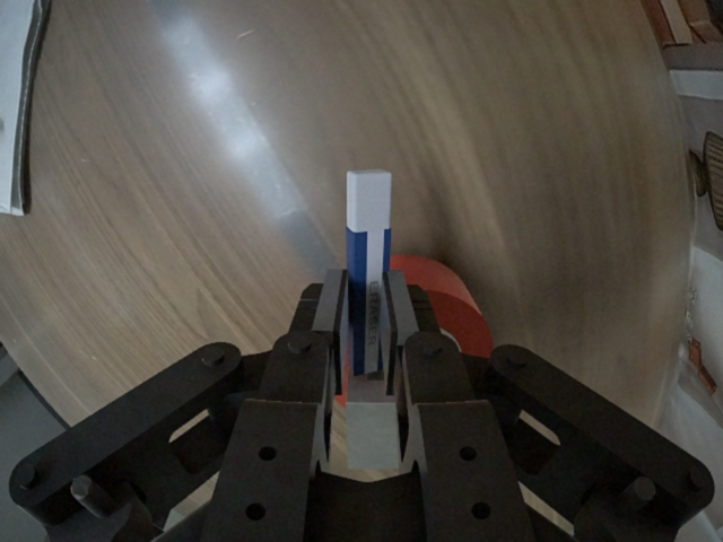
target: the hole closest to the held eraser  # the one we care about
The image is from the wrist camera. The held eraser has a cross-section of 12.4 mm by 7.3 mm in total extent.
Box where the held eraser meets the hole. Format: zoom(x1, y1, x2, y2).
zoom(280, 260, 430, 410)
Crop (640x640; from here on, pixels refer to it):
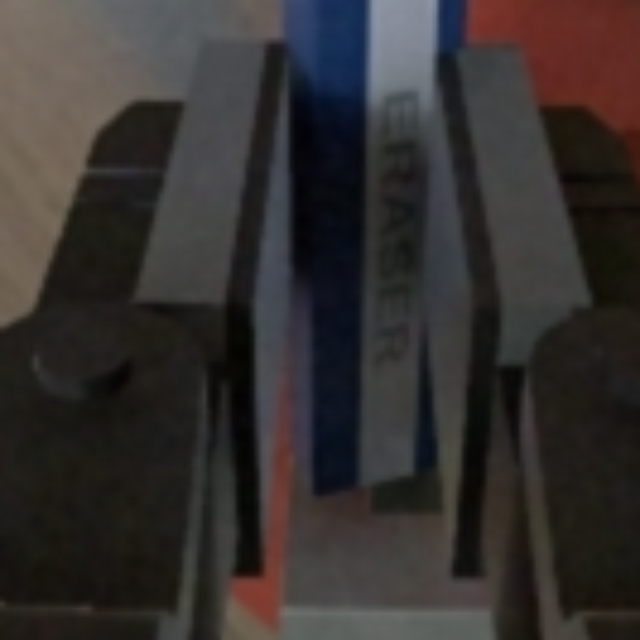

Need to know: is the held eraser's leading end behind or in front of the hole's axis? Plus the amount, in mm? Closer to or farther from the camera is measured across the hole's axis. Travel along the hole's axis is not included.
0.1 mm behind

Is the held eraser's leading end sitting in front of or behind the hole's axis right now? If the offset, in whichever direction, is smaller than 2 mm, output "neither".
neither

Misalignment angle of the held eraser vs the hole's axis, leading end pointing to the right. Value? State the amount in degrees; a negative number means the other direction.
0

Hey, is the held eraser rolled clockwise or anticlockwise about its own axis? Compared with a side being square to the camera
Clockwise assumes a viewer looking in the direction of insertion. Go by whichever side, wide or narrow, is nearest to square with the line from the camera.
Anticlockwise

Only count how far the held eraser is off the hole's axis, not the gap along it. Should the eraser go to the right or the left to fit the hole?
It should go to the right.

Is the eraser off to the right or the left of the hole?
It's off to the left.

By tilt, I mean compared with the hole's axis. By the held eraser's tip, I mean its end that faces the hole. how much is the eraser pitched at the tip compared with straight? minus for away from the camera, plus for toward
-2°

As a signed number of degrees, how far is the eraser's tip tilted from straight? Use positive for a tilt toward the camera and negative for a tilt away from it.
-2°

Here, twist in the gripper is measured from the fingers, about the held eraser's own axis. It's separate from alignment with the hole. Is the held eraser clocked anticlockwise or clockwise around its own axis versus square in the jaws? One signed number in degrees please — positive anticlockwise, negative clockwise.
21

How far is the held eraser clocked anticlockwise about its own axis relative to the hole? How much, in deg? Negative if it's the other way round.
22

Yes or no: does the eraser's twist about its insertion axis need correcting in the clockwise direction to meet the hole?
Yes

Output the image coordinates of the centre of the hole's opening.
(438, 483)

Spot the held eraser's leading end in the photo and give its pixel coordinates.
(362, 460)

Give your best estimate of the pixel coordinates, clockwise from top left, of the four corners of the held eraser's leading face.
(286, 450), (408, 420), (439, 469), (312, 502)

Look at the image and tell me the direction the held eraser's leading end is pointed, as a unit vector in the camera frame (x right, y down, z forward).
[-0.01, 0.89, 0.45]

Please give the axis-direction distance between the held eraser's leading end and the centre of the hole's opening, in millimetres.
2.6

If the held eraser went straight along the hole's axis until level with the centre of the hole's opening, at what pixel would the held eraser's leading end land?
(362, 480)

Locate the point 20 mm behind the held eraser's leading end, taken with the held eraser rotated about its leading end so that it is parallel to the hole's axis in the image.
(366, 284)

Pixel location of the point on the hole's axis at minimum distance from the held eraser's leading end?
(440, 463)
